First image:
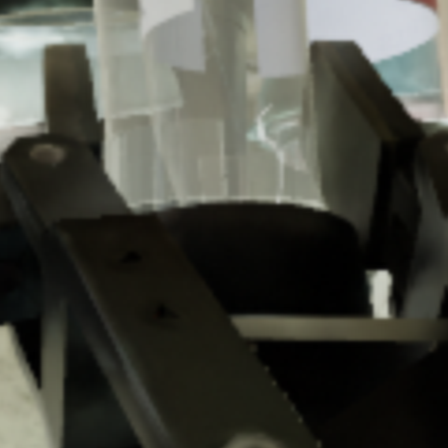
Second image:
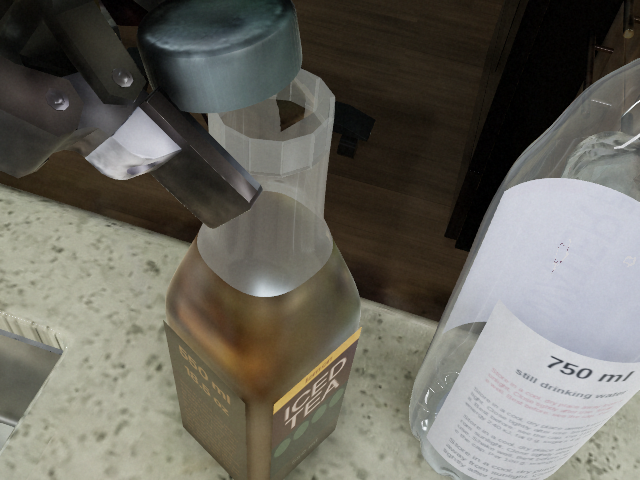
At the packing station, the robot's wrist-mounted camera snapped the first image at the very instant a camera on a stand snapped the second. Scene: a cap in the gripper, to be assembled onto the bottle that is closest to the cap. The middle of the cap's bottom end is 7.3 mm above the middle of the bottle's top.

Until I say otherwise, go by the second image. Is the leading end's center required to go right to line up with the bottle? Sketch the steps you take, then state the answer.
Leading end at [226, 69], bottle at [272, 101]
Gap along the axis ≈ 7.3 mm
Pushed straight on, it lands at [227, 91]
Its miss has a component of 44.9 px left
Scale that way ≈ 3.65 px/mm
Offset = 44.9 / 3.65 = 12.3 mm
Final answer: Yes

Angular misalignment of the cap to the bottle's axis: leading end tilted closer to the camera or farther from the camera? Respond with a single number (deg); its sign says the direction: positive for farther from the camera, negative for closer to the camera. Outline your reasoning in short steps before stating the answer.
Leading end at [226, 69]
10 mm back along its center line: [218, 35]
If it were straight, that would be at [226, 36]
The difference has a component of 2.2 px farther from the camera
At about 2.28 px/mm, that's 2.2 / 2.28 = 1.0 mm
Its tail end leans asin(1.0 / 10) = 6° that way, so its leading end points closer to the camera
Final answer: -6

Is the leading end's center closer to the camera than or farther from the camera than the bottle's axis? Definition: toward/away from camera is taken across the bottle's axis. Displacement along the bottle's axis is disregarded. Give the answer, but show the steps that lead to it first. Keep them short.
The second image: leading end at [226, 69], bottle at [272, 101]
The first image: leading end at [218, 248], bottle at [212, 210]
Let g be the gap along the axis, d the offset away from the second image's camera, and s the offset to the right in the second image
s ≈ -12.3 mm
In the second image it looks 7.7 mm out along the axis: 0.78 g + 0.63 d + 0.03 s = 7.7
In the first image it looks 0.5 mm across the axis (right is positive): 0.97 d + 0.26 s = 0.5
Solving: g = 7.3 mm, d = 3.8 mm
Final answer: Farther

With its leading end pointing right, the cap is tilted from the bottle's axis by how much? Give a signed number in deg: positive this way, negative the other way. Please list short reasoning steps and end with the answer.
Leading end at [226, 69]
10 mm back along its center line: [218, 35]
If it were straight, that would be at [226, 36]
The difference has a component of 7.9 px left
At about 3.94 px/mm, that's 7.9 / 3.94 = 2.0 mm
Its tail end leans asin(2.0 / 10) = 12° that way, so its leading end points right
Final answer: 12
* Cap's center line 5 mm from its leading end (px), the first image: [221, 280]
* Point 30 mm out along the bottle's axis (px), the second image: [276, 2]
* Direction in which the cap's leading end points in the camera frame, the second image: [0.12, 0.69, 0.71]
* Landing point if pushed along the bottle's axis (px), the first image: [215, 200]
